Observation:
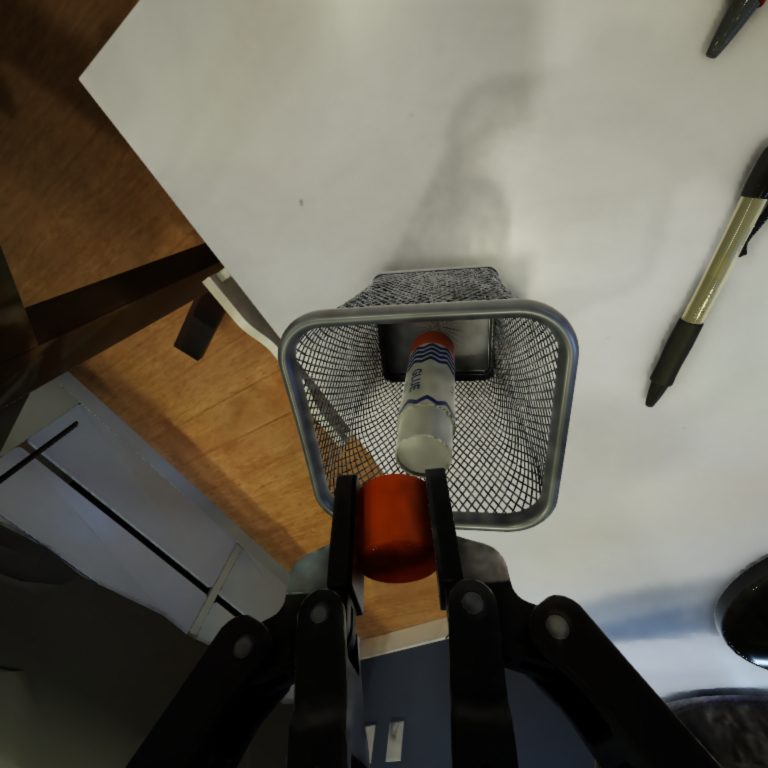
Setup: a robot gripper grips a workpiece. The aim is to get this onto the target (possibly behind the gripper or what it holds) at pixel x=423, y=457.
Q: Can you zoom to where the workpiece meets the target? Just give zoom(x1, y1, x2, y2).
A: zoom(310, 380, 540, 610)
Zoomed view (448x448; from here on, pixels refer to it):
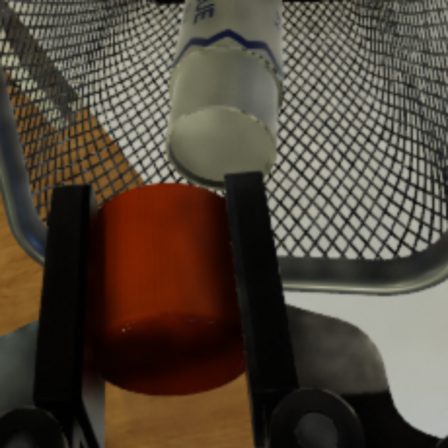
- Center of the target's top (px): [220, 150]
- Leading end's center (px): [166, 228]
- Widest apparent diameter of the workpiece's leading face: 148 px
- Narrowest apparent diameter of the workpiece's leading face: 87 px
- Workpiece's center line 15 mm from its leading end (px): [169, 305]
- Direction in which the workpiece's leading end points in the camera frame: [-0.02, -0.64, 0.77]
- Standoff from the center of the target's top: 24.5 mm
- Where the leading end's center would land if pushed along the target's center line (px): [180, 139]

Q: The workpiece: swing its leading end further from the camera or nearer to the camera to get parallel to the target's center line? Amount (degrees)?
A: 8° further

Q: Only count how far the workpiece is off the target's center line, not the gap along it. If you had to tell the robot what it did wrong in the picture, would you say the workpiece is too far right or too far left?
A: I'd say it's too far left.

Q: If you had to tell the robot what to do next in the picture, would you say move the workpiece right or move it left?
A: I'd say move it right.

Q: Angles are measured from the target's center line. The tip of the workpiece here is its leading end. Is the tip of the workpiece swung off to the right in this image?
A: No.

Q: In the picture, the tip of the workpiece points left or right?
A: left

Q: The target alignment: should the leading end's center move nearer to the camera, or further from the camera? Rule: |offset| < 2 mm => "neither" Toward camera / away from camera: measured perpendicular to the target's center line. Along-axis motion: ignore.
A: neither

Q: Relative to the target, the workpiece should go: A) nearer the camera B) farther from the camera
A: B
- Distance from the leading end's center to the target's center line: 8.6 mm
